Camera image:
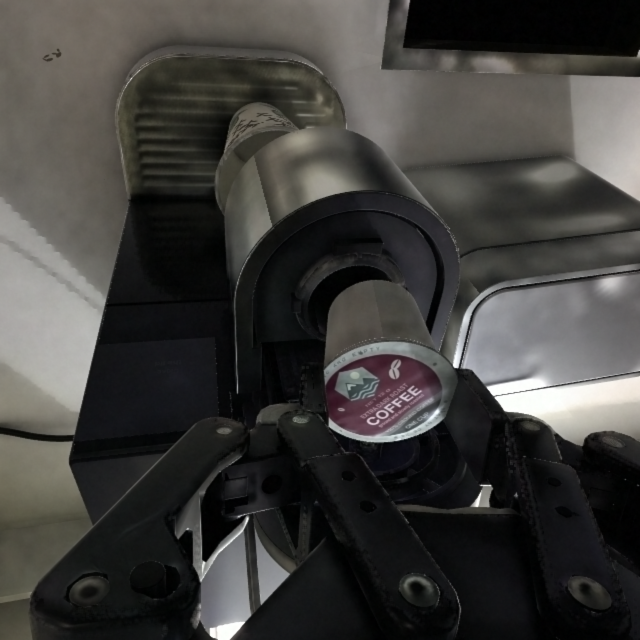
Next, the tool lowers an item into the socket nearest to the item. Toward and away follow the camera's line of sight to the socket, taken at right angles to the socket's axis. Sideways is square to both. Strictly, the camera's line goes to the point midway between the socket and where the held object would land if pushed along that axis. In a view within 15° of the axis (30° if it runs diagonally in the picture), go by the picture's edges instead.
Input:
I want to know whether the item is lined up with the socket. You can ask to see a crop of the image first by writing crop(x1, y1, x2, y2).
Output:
crop(220, 90, 570, 440)
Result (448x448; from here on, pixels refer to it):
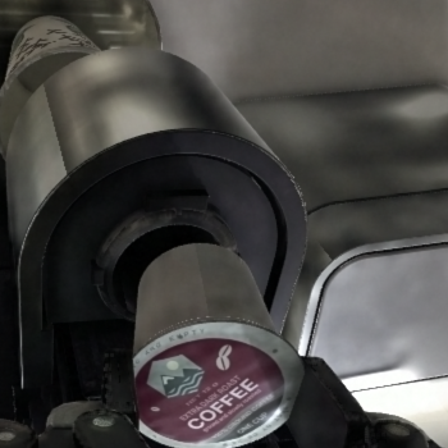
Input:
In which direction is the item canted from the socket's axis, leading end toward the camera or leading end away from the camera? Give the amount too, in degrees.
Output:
Away, 5°
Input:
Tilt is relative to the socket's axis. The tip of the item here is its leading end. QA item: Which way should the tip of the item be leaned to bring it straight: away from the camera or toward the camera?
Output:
The tip should be leaned 5° toward the camera.
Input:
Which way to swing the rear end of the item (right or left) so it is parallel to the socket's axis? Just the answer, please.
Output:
Right
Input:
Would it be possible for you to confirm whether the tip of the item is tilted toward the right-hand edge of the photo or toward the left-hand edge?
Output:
It is tilted toward the right-hand edge.
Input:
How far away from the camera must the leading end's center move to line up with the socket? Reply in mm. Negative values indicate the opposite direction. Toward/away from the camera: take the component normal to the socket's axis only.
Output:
+21.8
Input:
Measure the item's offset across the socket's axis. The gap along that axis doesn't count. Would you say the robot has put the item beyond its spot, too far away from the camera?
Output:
No
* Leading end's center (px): [195, 290]
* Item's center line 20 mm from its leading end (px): [202, 331]
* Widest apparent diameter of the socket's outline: 117 px
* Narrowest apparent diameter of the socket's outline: 89 px
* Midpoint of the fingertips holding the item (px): [208, 380]
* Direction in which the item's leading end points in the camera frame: [-0.01, -0.62, 0.79]
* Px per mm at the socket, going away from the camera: 1.9
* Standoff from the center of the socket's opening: 38.4 mm
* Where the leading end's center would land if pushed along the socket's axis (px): [166, 226]
